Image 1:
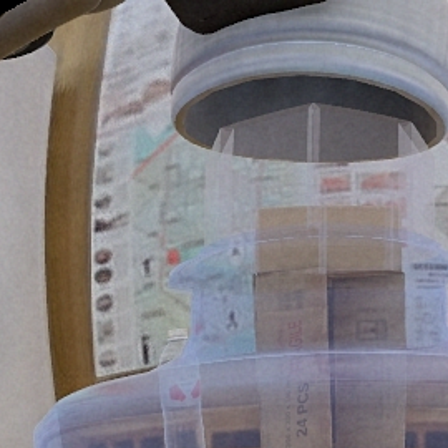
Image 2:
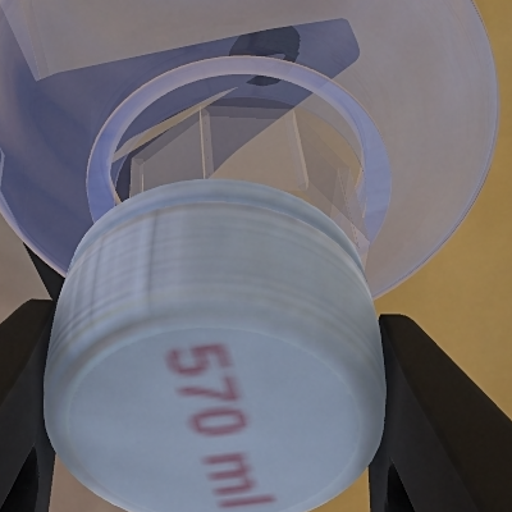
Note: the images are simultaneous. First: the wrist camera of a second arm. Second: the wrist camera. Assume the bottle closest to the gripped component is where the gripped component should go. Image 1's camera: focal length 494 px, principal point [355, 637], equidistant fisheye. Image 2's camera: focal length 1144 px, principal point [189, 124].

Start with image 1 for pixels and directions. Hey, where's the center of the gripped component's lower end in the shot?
[309, 126]

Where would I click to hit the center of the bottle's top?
[319, 152]

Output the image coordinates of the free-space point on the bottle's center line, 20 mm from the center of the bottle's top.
[320, 40]

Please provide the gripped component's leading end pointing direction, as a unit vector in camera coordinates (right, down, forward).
[-0.07, 0.81, 0.59]

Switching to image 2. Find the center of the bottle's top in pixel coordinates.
[245, 277]

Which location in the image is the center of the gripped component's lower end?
[216, 293]

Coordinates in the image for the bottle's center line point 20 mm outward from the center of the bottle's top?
[259, 408]

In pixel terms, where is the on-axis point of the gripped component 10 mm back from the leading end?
[214, 363]

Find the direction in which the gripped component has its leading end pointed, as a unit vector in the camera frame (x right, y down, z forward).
[0.04, -0.58, 0.82]

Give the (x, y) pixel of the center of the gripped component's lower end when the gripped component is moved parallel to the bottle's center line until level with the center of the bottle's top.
[215, 278]

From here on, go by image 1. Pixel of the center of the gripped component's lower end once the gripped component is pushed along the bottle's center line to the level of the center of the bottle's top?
[309, 143]

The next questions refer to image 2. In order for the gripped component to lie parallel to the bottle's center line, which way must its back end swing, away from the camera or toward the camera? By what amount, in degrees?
toward, 4.9°

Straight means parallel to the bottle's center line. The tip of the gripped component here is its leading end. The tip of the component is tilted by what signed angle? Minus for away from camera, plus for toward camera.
+4.9°

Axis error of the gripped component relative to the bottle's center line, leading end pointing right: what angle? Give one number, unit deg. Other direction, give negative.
3.7

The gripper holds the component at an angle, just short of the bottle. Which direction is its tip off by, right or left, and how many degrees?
Right, 3.7 degrees
